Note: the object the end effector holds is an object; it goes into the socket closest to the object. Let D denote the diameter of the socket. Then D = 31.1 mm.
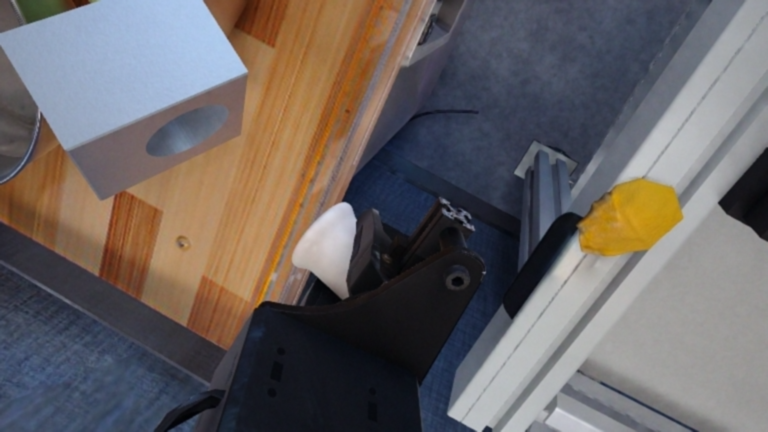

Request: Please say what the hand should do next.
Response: Swing the object's rear end 14.6° left and 10.9° farther from the camera, pivoting on its leading end. Shift the object 20.3 mm left and 12.0 mm closer to the camera. Then push it straight in.
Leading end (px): x=319, y=232
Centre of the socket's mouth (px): x=188, y=131
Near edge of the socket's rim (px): x=176, y=117
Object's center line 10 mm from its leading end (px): x=338, y=249
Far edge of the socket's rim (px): x=199, y=143
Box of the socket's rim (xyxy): [146, 104, 228, 156]
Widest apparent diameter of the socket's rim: 91 px
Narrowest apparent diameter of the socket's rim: 34 px
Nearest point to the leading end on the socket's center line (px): x=268, y=259
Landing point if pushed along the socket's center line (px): x=244, y=114
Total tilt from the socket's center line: 18.2°
